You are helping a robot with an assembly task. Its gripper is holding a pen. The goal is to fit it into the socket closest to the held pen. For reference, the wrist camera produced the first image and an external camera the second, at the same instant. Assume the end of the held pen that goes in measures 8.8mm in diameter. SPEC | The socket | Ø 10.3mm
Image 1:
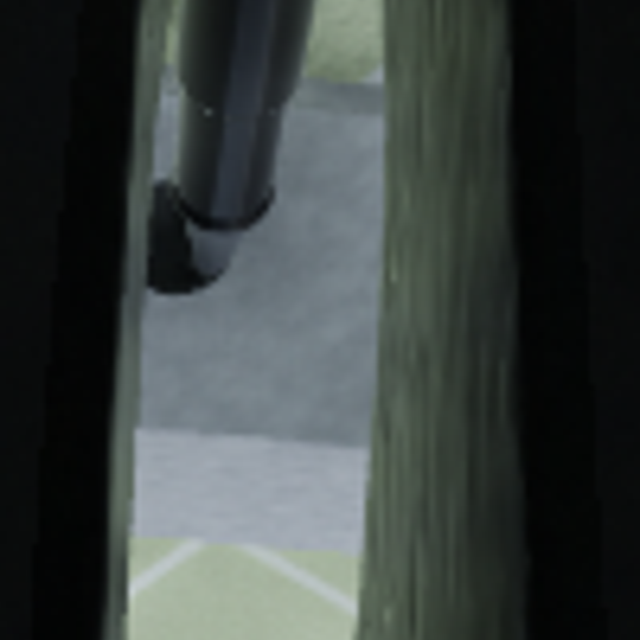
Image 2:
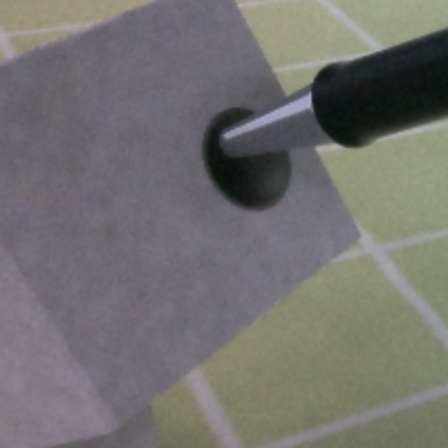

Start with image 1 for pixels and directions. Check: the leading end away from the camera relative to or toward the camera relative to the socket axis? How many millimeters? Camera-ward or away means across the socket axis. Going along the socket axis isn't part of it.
Toward, 2.7 mm

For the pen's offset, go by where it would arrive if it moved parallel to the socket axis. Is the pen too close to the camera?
Yes.

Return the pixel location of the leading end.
(212,258)

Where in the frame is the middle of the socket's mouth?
(173,237)

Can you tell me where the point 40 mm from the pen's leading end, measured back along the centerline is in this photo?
(242,37)

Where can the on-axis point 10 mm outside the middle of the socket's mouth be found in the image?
(179,192)

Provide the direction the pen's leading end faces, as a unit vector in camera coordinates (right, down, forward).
[-0.07, 0.57, 0.82]

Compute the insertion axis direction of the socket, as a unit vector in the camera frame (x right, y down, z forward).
[-0.08, 0.56, 0.83]

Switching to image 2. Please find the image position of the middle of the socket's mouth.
(248,159)

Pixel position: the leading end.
(230,143)

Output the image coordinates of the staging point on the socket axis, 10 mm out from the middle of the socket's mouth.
(318,136)

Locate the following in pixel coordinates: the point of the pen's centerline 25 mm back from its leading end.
(422,82)

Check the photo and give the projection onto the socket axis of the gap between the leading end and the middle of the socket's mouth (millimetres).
2.7 mm

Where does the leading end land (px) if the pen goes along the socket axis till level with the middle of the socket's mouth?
(211,149)

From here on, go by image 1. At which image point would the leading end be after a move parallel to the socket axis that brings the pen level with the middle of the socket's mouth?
(210,269)

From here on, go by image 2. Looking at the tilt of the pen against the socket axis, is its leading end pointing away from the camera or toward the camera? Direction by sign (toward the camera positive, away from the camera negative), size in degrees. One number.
0.8
